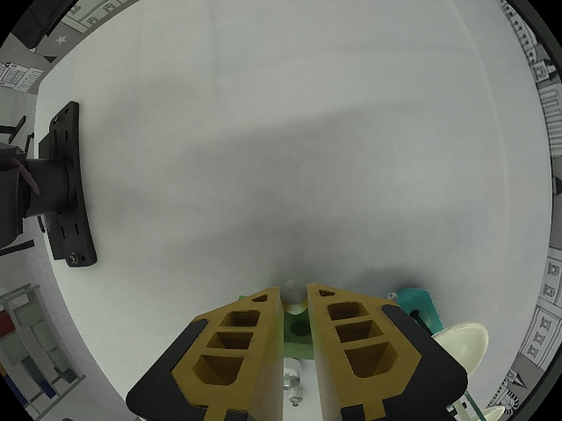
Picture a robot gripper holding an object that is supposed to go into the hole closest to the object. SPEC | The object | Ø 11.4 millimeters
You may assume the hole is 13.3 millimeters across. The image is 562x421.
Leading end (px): (296, 310)
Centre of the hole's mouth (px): (302, 323)
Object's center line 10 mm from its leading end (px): (294, 301)
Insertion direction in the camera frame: [0.06, 0.79, 0.62]
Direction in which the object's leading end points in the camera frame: [0.11, 0.76, 0.64]
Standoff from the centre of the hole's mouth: 9.1 mm
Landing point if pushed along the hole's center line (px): (296, 318)
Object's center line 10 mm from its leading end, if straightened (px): (295, 300)
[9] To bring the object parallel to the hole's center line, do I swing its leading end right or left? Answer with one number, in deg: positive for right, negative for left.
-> -2.6
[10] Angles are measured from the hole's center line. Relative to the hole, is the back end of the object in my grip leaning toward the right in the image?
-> No
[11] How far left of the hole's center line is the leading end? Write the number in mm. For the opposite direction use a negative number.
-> 3.0
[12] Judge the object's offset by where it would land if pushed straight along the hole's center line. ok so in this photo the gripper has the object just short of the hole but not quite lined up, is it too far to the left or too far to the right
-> too far to the left
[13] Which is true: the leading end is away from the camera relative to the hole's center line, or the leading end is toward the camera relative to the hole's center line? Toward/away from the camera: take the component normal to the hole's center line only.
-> Away
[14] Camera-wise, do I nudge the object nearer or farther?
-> nearer
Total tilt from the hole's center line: 3.5°
